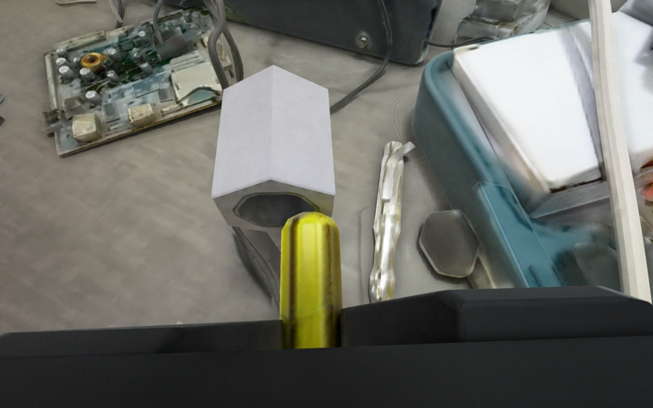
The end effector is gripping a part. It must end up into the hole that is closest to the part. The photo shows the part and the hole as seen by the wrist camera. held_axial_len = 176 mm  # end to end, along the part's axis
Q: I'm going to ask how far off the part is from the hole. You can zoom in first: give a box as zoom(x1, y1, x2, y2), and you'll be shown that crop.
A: zoom(180, 160, 410, 390)
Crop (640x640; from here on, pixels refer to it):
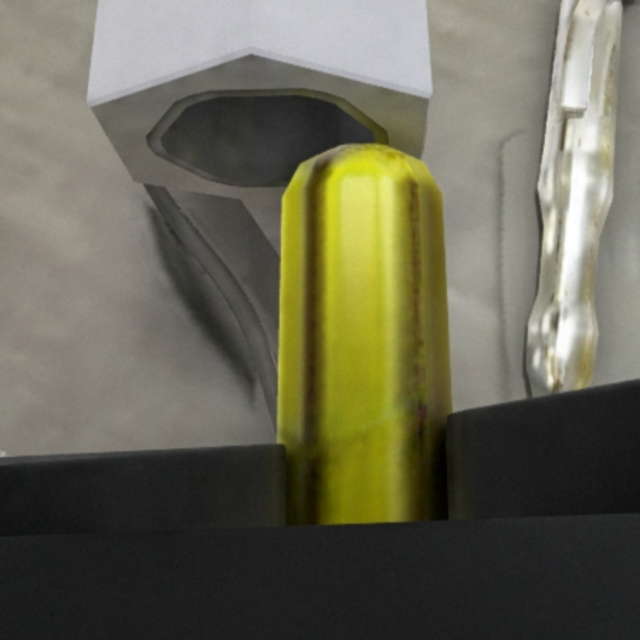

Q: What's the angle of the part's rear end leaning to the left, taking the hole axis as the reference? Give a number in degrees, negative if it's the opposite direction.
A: 0

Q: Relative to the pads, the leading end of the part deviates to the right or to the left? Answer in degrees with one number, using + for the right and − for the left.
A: -1

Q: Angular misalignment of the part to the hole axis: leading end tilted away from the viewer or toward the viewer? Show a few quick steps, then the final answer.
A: If it were straight, the part would be seen about 66° from end-on
It's seen about 79° from end-on
Its rear end leans 79 - 66 = 13° away from the viewer, so its leading end points toward the viewer
=> toward

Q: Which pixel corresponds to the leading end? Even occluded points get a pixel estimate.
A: (360, 149)

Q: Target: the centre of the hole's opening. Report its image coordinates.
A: (270, 143)

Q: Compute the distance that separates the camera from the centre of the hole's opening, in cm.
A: 11.2 cm

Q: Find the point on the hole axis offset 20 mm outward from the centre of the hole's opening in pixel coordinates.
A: (267, 305)

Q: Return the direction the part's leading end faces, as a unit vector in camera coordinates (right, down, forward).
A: [-0.04, -0.97, 0.22]

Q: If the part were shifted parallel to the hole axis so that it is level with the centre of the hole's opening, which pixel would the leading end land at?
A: (360, 141)
